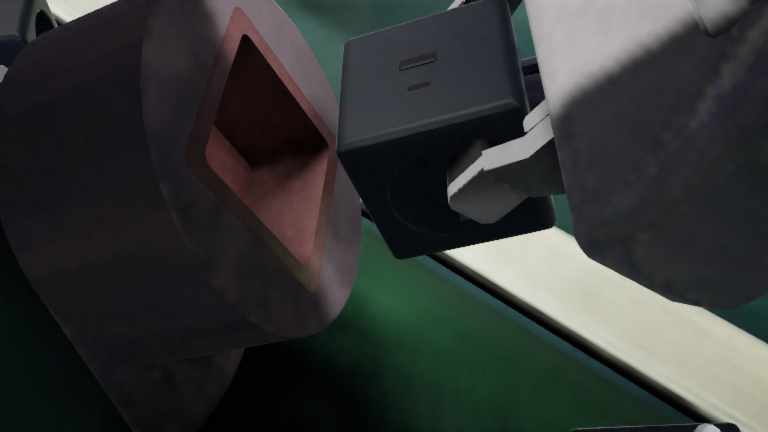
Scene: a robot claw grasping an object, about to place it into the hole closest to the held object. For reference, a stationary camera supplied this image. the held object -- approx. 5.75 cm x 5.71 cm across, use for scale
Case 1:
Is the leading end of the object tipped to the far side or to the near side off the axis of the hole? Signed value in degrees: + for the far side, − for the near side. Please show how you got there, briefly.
If it were straight, the object would be seen about 67° from end-on
It's seen about 75° from end-on
Its tail end leans 75 - 67 = 8° to the far side, so its leading end points to the near side
Answer: -8

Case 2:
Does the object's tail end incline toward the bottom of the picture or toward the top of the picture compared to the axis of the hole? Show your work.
Leading end at (366, 152)
50 mm back along its center line: (509, 116)
If it were straight, that would be at (505, 112)
The difference has a component of 5.1 px toward the bottom of the picture
At about 3.11 px/mm, that's 5.1 / 3.11 = 1.6 mm
Its tail end leans asin(1.6 / 50) = 2° that way, so its leading end points toward the top of the picture
Answer: down

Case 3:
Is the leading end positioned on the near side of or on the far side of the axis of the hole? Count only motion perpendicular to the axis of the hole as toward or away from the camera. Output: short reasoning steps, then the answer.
Leading end at (366, 152), hole at (276, 150)
Gap along the axis ≈ 21.3 mm
Pushed straight in, it lands at (312, 167)
Its miss has a component of 30.0 px to the far side
Scale that way ≈ 1.39 px/mm
Offset = 30.0 / 1.39 = 21.6 mm
Answer: far side

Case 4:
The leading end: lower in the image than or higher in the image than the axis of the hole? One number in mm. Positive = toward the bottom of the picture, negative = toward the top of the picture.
9.1
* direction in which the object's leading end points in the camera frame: [-0.94, 0.21, 0.26]
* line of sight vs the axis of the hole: 61°
